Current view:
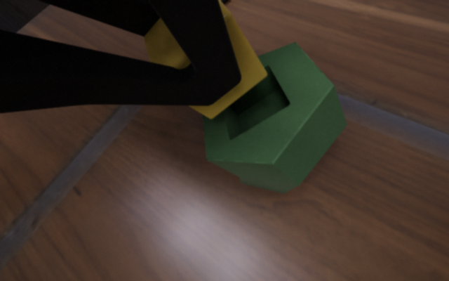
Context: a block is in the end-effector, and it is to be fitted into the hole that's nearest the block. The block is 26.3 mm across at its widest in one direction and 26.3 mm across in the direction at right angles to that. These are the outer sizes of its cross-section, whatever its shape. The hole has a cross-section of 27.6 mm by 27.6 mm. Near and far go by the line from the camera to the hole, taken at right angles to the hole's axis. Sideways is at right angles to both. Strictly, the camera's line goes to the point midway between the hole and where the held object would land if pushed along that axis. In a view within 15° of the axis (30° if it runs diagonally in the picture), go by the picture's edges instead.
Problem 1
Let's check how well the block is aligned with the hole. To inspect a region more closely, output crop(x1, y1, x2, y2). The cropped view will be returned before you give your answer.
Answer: crop(130, 10, 300, 180)
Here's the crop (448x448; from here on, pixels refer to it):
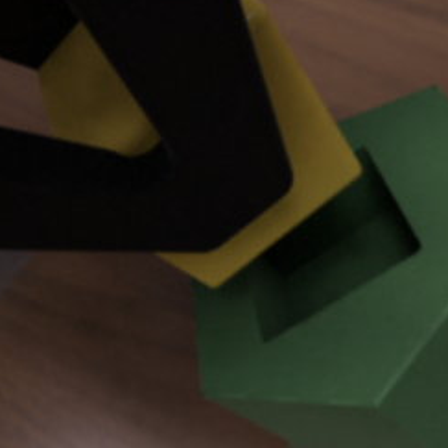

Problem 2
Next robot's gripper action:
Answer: Tilt the block's back end 13° further from the camera, pivoting on its leading end. Twist it 6° clockwise, as seen from its back end. Shift the block 1 mm to the right and 4 mm nearer to the camera. Then guide it straight in.

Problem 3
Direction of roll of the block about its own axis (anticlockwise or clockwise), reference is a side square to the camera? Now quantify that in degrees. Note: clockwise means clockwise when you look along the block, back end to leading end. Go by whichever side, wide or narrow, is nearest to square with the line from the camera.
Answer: Clockwise, 10°
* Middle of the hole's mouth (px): (315, 241)
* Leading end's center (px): (252, 178)
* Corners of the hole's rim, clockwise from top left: (240, 235), (363, 144), (423, 248), (262, 345)
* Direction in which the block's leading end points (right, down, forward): [0.53, 0.27, 0.80]
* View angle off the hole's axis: 50°
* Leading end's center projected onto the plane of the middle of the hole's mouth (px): (302, 232)
